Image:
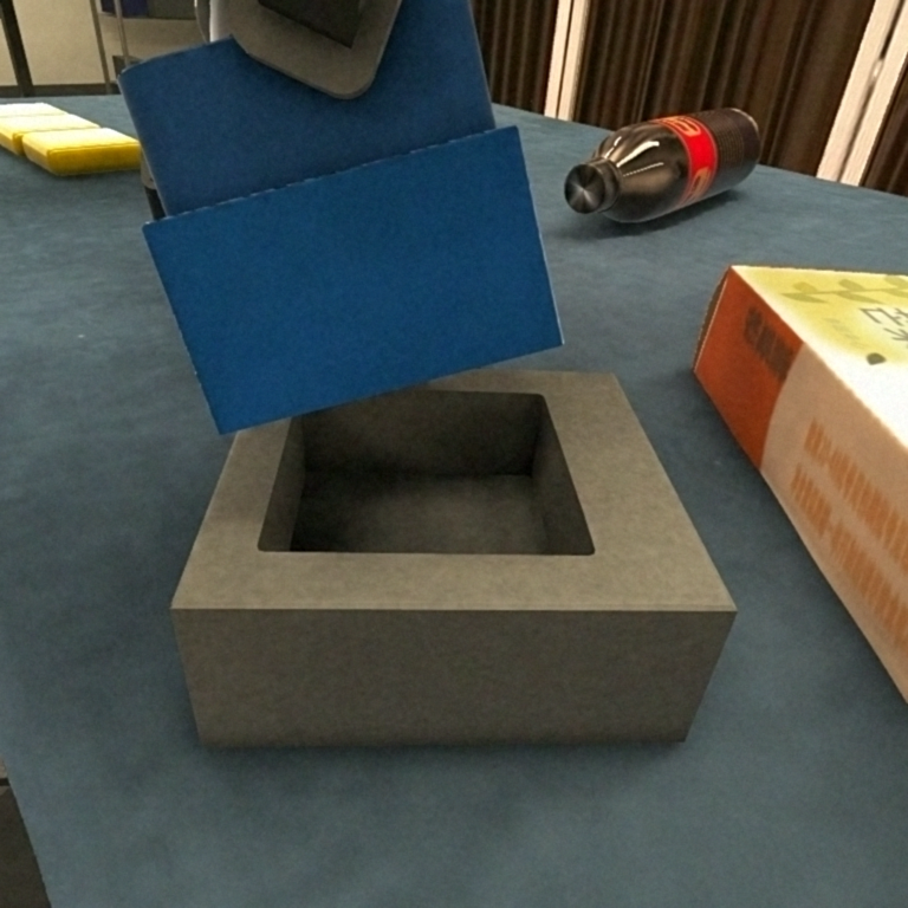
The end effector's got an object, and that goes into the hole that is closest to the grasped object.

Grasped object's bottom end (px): (393, 357)
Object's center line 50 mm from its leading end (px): (324, 115)
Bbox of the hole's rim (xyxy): [255, 386, 597, 555]
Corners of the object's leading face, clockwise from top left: (277, 366), (513, 303), (566, 344), (216, 437)
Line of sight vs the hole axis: 56°
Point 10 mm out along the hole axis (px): (428, 420)
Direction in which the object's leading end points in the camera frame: [0.25, 0.91, 0.32]
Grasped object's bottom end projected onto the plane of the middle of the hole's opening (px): (392, 437)
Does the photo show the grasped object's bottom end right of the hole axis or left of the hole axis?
Left
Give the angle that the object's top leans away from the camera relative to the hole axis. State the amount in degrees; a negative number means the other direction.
15
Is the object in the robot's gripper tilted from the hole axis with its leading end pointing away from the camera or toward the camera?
Toward
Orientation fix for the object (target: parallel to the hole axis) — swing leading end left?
Yes
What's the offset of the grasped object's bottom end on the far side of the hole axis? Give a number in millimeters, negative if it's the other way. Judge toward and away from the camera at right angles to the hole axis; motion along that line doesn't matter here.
8.4
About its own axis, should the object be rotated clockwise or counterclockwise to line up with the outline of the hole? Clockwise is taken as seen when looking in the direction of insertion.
Clockwise
